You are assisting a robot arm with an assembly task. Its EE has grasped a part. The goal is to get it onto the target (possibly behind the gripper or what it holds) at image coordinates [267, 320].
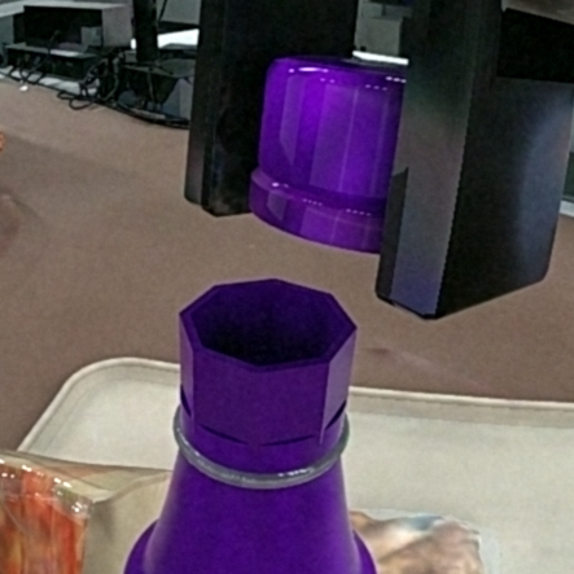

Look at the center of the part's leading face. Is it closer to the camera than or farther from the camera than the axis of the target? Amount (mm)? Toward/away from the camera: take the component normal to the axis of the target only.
3 mm closer

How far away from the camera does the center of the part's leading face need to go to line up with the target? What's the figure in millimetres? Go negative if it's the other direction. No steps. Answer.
3

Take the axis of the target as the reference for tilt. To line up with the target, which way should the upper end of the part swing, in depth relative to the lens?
Toward the lens

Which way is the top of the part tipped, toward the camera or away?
away

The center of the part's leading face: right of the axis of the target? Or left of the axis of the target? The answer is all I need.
right

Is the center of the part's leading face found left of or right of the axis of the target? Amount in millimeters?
12 mm right

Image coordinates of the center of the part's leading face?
(371, 216)

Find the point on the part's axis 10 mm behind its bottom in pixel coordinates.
(383, 132)

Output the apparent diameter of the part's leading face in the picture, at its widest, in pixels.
247

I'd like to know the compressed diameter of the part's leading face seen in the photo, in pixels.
63

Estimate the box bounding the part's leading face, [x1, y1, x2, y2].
[248, 186, 492, 258]

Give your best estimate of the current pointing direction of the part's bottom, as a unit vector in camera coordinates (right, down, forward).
[-0.09, 0.97, 0.22]

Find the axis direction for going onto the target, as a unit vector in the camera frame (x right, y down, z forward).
[0.00, 0.94, 0.35]

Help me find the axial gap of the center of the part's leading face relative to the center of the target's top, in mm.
18

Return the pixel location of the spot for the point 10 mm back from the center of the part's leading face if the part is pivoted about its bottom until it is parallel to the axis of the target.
(378, 134)

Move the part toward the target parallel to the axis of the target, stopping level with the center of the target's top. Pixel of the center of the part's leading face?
(357, 342)
